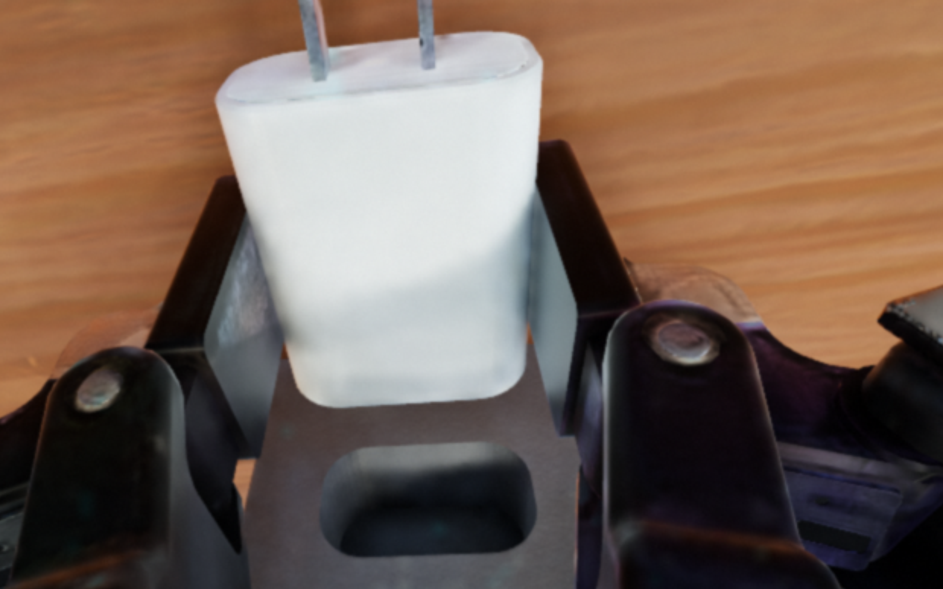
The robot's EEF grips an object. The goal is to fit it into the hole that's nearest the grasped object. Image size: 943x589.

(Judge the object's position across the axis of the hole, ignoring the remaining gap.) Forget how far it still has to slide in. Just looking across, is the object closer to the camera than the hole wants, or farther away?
farther away
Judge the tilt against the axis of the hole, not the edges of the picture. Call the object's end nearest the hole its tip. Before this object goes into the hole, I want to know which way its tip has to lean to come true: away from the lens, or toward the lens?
Away from the lens
